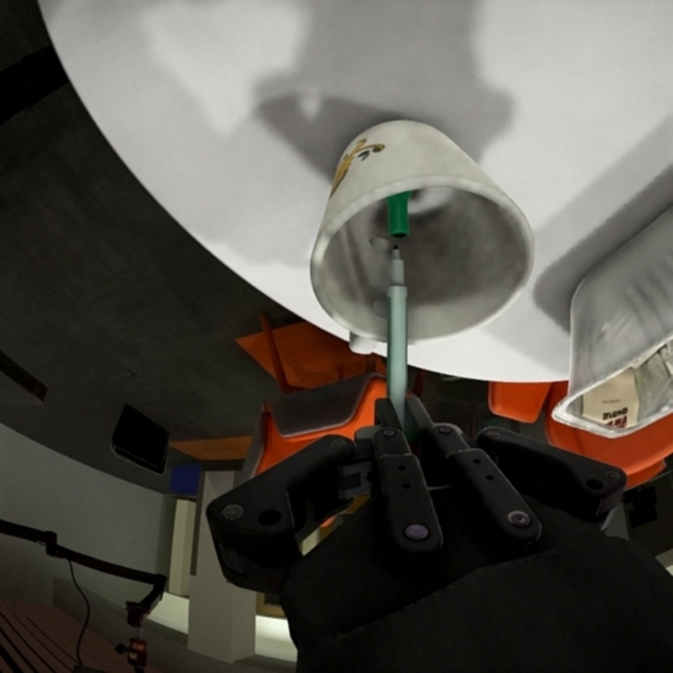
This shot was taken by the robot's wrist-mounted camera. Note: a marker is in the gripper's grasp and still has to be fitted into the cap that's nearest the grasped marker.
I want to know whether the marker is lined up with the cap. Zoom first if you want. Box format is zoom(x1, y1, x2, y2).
zoom(330, 210, 450, 330)
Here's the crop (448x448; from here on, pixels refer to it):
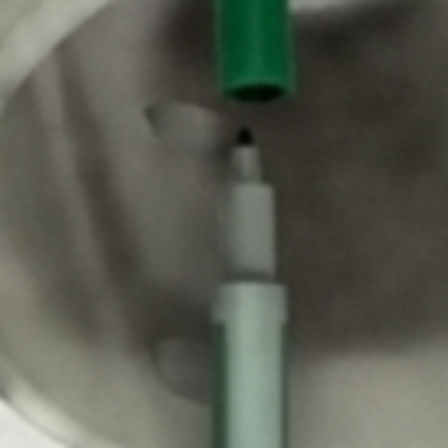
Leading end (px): x=244, y=126
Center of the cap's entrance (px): x=257, y=92
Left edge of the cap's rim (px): x=230, y=93
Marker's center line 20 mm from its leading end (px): x=248, y=275
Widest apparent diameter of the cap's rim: 53 px
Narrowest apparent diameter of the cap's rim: 18 px
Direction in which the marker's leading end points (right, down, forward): [0.00, -1.00, -0.03]
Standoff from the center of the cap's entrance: 6.0 mm
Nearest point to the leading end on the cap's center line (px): x=259, y=134
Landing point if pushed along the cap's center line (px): x=242, y=84
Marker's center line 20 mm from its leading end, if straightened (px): x=249, y=273

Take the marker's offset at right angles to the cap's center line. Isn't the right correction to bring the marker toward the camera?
No

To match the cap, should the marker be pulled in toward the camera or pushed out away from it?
Pushed out

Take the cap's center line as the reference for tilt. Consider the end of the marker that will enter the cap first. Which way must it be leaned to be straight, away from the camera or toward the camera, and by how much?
Away from the camera, 4.5°

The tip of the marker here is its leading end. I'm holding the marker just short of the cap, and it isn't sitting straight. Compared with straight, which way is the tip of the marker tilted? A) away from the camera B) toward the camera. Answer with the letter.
B
